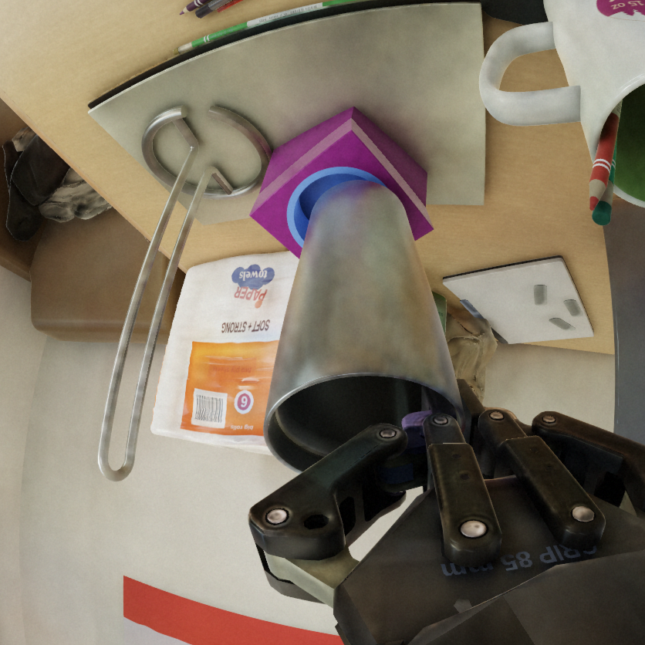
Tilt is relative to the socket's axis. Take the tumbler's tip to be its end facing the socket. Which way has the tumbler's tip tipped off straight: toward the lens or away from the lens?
Away from the lens, by 2.4°.
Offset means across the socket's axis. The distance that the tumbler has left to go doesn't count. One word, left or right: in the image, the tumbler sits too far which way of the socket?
right
